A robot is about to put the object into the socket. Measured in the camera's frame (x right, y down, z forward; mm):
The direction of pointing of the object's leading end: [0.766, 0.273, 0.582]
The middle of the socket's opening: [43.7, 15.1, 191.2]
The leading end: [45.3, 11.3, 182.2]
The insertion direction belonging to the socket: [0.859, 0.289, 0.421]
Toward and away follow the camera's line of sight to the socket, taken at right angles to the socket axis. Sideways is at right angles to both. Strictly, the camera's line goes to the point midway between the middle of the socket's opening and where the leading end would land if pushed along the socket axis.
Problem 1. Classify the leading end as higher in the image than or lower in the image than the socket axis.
Higher
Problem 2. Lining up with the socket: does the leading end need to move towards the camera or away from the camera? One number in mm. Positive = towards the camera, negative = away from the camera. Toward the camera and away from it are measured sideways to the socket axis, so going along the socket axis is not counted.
-8.3
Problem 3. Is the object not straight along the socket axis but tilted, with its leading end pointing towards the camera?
No
